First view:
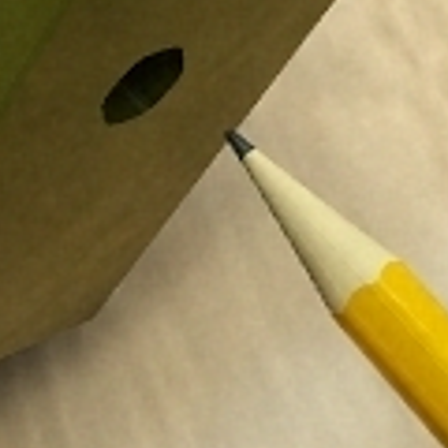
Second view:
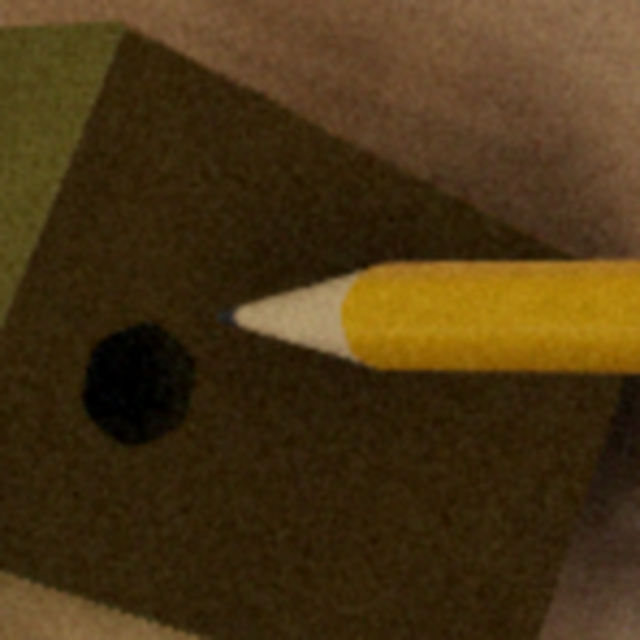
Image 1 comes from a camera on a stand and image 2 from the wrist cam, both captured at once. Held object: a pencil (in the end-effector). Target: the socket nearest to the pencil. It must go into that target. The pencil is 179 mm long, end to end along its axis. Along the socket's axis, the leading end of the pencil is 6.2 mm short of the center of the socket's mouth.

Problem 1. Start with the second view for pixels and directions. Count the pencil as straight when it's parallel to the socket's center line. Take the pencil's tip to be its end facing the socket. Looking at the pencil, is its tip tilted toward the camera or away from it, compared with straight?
toward

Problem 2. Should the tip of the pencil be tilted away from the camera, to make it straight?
Yes

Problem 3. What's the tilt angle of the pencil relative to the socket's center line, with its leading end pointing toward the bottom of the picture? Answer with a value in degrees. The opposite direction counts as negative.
1

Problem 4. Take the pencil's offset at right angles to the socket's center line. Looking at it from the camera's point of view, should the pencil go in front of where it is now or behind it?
front

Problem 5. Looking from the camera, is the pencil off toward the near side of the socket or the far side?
Far side

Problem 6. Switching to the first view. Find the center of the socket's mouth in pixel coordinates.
(144, 86)

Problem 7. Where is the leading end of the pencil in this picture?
(226, 129)

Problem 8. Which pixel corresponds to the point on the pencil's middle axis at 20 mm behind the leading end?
(380, 305)

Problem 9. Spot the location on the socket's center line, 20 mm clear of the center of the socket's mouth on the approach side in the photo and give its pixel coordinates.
(299, 260)

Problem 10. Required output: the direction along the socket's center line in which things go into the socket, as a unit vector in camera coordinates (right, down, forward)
[-0.64, -0.68, 0.35]

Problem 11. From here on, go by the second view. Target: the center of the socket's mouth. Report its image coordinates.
(140, 384)

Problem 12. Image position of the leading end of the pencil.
(217, 316)

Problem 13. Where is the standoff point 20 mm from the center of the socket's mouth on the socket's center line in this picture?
(304, 394)

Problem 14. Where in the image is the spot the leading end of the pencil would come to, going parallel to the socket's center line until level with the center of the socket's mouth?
(168, 314)

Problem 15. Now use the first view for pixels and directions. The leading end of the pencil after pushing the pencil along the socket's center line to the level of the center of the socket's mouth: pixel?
(182, 82)

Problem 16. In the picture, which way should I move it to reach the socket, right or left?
left

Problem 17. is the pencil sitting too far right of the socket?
yes

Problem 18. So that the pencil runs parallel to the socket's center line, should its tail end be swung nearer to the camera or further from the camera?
nearer
